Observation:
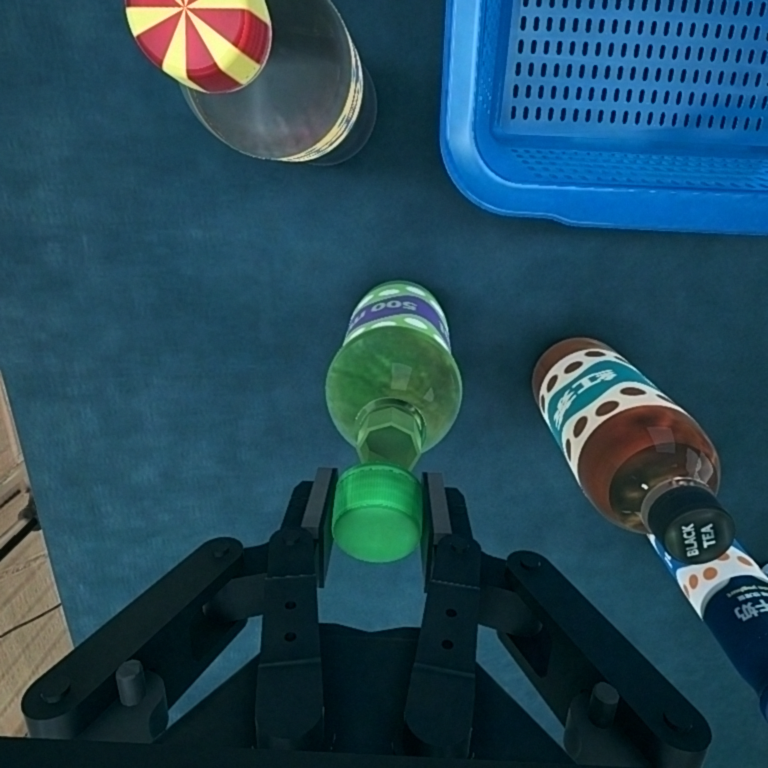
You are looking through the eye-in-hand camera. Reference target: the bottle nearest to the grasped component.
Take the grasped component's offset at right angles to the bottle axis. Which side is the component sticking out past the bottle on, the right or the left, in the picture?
left

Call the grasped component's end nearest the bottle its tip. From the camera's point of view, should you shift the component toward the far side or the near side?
The near side

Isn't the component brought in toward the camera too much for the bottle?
No

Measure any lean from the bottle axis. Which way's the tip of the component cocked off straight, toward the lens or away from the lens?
Toward
